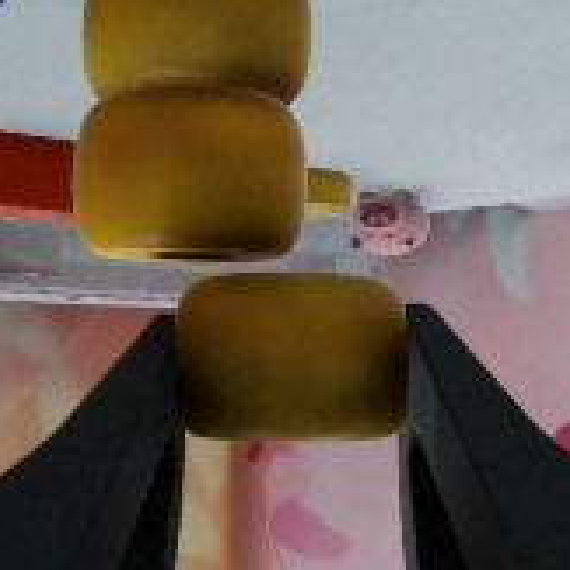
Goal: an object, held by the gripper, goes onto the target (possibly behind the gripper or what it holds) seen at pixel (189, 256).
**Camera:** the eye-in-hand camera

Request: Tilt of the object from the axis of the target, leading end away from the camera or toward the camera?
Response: away
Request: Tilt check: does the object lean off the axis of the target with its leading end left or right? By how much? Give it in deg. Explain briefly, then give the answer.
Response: Leading end at (292, 283)
10 mm back along its center line: (292, 366)
If it were straight, that would be at (293, 366)
The difference has a component of 1.2 px left
At about 8.4 px/mm, that's 1.2 / 8.4 = 0.1 mm
Its rear end leans asin(0.1 / 10) = 1° that way, so its leading end points right
Answer: right, 1 degree
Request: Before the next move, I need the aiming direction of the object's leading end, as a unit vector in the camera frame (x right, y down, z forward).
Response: [0.01, -0.97, 0.25]
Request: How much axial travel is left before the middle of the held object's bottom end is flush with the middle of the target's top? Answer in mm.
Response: 3.2 mm
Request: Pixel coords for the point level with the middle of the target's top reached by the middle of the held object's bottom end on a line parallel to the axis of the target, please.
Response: (292, 256)
